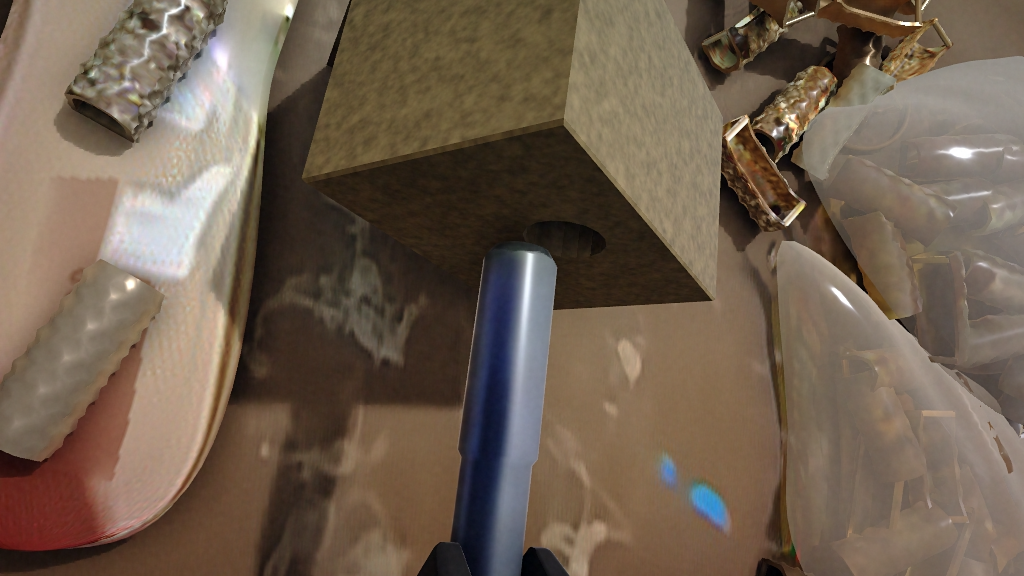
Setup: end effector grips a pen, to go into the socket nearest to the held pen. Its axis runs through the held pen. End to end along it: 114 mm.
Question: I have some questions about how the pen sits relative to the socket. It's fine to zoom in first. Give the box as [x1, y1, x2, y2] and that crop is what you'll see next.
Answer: [260, 150, 680, 570]
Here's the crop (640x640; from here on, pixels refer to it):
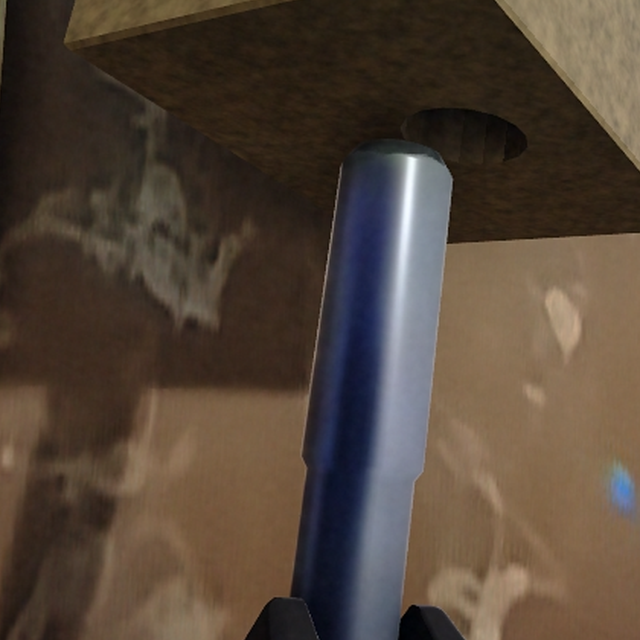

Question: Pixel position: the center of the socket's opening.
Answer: (463,137)

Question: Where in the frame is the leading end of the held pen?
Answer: (399,152)

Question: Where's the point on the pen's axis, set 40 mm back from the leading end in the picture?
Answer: (355,518)

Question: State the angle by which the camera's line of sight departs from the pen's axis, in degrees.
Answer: 73°

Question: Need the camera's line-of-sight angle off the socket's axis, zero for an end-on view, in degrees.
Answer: 66°

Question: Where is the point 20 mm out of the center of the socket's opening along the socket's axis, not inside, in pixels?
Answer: (442,306)

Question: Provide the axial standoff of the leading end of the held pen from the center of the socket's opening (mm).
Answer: 3 mm

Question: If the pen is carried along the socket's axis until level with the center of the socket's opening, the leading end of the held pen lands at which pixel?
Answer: (402,127)

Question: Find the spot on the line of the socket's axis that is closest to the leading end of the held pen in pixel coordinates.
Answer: (460,162)

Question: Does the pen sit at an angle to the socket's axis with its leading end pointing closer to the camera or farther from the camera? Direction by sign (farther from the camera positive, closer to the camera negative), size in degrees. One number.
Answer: -6

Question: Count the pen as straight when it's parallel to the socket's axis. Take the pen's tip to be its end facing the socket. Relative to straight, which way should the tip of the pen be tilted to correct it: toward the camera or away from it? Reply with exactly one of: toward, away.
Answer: away

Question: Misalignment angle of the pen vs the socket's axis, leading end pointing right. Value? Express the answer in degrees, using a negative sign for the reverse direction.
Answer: -1

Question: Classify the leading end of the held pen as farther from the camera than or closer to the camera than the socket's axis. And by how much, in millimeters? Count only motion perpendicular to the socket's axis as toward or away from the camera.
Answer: 0 mm
